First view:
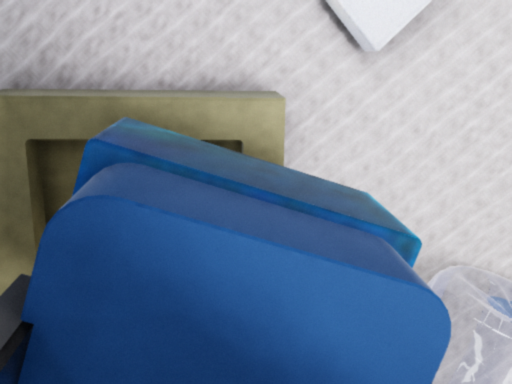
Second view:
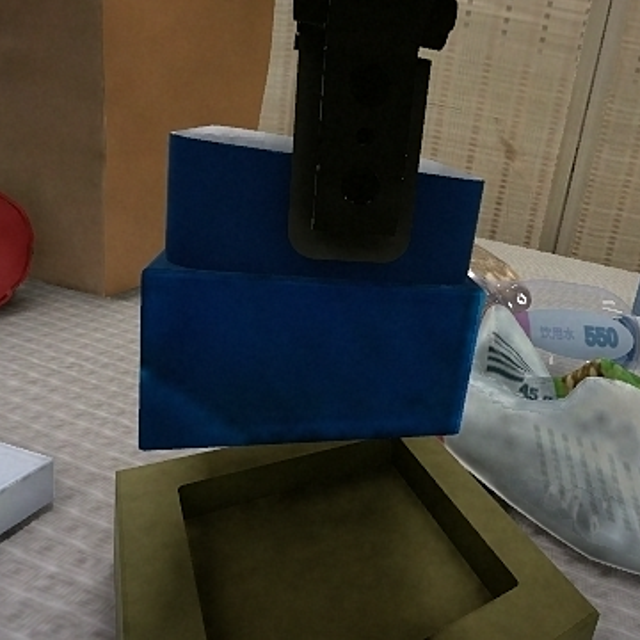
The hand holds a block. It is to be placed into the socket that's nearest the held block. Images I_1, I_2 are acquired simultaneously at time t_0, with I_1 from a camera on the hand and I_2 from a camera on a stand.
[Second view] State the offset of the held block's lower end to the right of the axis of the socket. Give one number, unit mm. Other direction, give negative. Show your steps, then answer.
Leading end at (312, 367), socket at (342, 533)
Gap along the axis ≈ 35.1 mm
Pushed straight in, it lands at (299, 478)
Its miss has a component of 50.6 px to the left
Scale that way ≈ 3.83 px/mm
Offset = 50.6 / 3.83 = 13.2 mm
Answer: -13.2

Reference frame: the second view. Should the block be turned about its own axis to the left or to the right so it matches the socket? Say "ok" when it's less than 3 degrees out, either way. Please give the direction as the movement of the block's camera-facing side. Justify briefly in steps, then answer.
Across its leading end, its midline runs from (176, 368) to (427, 367)
Matched to the socket, that would run from (173, 388) to (415, 352)
So it's rolled about 18° to the left
Answer: Right

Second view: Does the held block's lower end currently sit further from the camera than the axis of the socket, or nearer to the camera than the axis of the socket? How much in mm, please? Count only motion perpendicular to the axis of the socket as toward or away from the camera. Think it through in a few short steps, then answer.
The second view: leading end at (312, 367), socket at (342, 533)
The first view: leading end at (212, 274), socket at (140, 241)
Let g be the gap along the axis, d the offset away from the second view's camera, and s the offset to the right in the second view
s ≈ -13.2 mm
In the second view it looks 38.2 mm out along the axis: 0.72 g + 0.69 d + 0.04 s = 38.2
In the first view it looks 20.1 mm across the axis (right is positive): 1.0 d - 0.04 s = 20.1
Solving: g = 35.0 mm, d = 19.6 mm
Answer: 19.6 mm further

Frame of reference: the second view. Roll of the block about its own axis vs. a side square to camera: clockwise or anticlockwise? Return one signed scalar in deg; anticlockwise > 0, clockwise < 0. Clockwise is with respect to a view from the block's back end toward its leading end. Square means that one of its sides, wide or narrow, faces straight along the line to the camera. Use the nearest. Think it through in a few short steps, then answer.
Across its leading end, its midline runs from (176, 368) to (427, 367)
Square to the camera, that would run from (178, 363) to (429, 371)
So it's rolled about 4° anticlockwise
Answer: 4

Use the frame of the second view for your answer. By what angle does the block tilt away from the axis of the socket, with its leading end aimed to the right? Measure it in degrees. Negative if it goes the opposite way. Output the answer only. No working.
1

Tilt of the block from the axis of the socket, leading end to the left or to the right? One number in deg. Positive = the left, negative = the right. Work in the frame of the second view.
-1
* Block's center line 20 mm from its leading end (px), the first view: (211, 310)
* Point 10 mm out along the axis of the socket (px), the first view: (135, 252)
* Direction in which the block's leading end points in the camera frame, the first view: [-0.07, -0.24, 0.97]
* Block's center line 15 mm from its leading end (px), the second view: (318, 316)
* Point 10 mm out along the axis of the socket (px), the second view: (347, 500)
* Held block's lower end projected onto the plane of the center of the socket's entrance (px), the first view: (213, 230)

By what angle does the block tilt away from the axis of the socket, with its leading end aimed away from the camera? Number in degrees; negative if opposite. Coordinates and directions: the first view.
1
